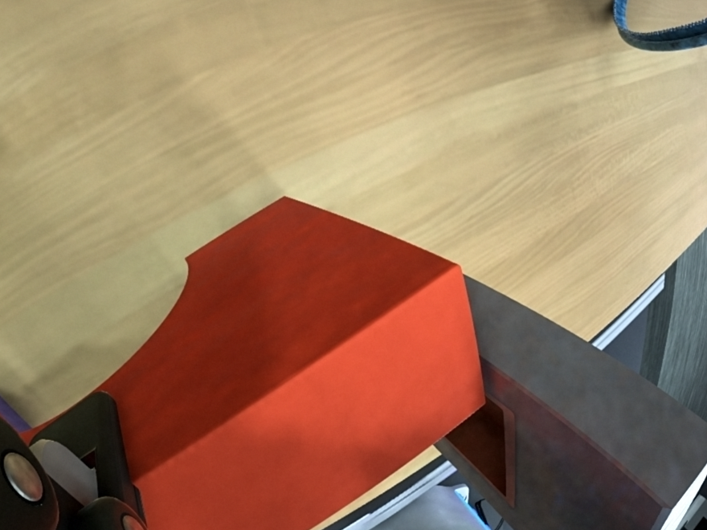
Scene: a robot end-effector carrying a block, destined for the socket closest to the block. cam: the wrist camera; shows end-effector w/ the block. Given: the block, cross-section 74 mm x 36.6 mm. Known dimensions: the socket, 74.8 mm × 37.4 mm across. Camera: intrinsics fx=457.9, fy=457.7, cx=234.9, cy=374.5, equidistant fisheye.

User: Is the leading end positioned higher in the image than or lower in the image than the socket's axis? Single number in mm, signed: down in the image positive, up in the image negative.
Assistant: -30.0
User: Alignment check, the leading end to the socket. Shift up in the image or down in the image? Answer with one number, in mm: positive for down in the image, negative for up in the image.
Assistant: 30.0
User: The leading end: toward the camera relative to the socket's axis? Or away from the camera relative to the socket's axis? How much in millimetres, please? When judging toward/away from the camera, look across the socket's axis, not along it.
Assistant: 21.7 mm toward
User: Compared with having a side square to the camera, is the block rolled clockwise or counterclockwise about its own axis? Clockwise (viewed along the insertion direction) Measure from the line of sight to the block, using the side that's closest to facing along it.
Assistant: clockwise
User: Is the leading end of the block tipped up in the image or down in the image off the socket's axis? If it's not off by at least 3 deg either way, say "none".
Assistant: none
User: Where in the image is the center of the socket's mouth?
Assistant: [419, 383]
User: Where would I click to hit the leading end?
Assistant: [373, 279]
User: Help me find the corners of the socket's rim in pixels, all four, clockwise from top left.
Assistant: [339, 288], [503, 410], [506, 497], [371, 367]
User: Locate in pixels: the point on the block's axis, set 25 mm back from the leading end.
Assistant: [292, 333]
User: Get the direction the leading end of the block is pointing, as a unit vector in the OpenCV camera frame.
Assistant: [0.83, -0.55, -0.01]
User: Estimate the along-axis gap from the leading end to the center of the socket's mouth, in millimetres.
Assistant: 2.2
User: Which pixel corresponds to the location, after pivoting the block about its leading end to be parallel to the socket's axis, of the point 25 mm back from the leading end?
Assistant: [291, 332]
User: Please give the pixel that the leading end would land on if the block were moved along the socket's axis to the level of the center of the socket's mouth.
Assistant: [380, 275]
